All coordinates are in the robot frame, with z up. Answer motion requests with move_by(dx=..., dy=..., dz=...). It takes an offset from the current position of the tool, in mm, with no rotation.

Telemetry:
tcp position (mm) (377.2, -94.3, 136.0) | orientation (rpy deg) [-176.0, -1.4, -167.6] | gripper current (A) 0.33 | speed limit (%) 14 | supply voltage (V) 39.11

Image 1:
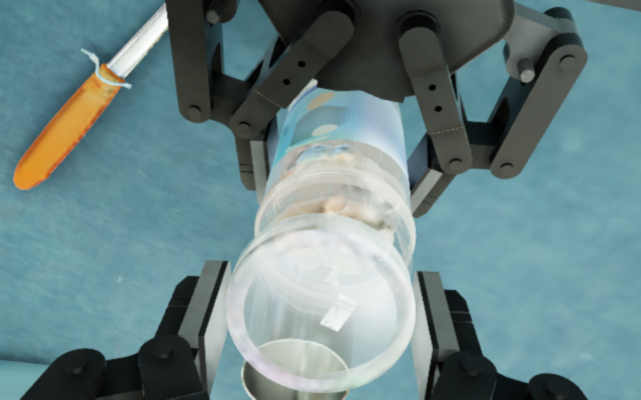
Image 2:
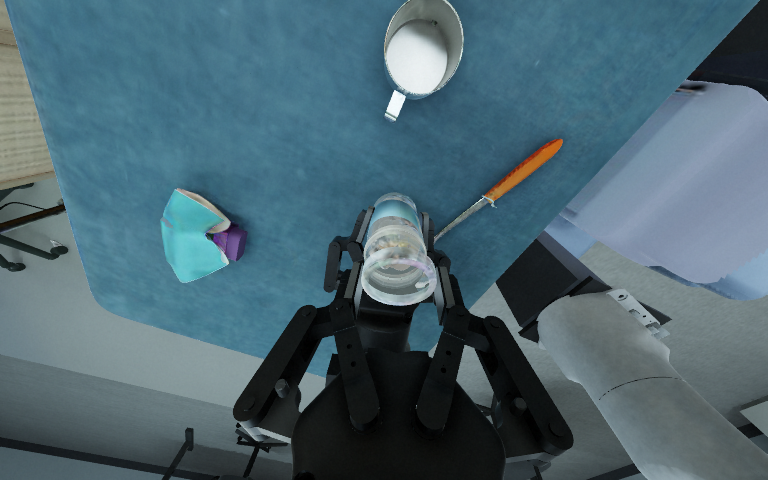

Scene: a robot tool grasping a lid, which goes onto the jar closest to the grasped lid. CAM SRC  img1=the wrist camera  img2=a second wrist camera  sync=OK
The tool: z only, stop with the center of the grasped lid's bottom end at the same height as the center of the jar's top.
move_by(dx=0.0, dy=0.0, dz=-14.3)
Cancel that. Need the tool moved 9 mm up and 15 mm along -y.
move_by(dx=0.0, dy=-15.0, dz=9.0)
